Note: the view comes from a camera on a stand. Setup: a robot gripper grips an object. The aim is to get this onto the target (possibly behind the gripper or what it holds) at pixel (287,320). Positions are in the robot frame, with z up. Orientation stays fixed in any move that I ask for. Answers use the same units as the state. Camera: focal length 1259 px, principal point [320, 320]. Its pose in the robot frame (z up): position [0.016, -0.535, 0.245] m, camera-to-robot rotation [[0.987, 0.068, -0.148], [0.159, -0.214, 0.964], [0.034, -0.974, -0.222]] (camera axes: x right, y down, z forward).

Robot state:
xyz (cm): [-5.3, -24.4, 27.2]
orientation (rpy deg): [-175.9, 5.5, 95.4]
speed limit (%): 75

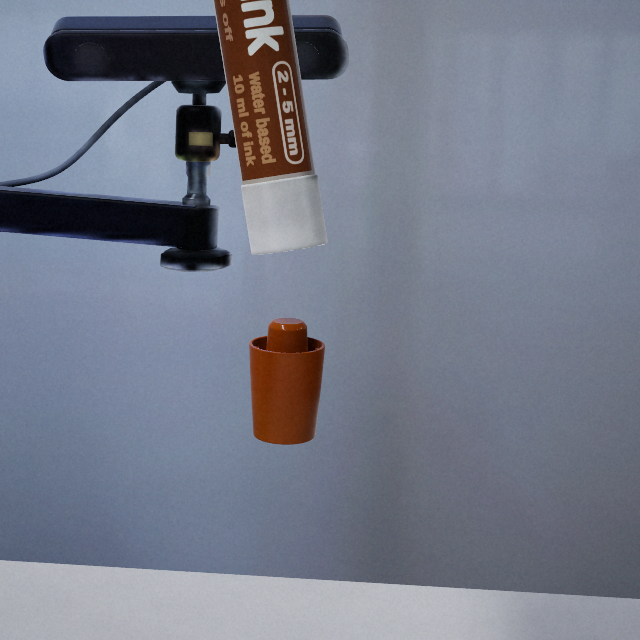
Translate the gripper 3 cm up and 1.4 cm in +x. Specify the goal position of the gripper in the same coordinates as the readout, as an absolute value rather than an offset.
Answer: [-3.9, -24.4, 30.2]
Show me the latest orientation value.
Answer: [-175.9, 5.5, 95.4]
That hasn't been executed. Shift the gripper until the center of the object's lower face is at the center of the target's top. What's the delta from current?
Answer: [0.0, 0.0, -1.7]
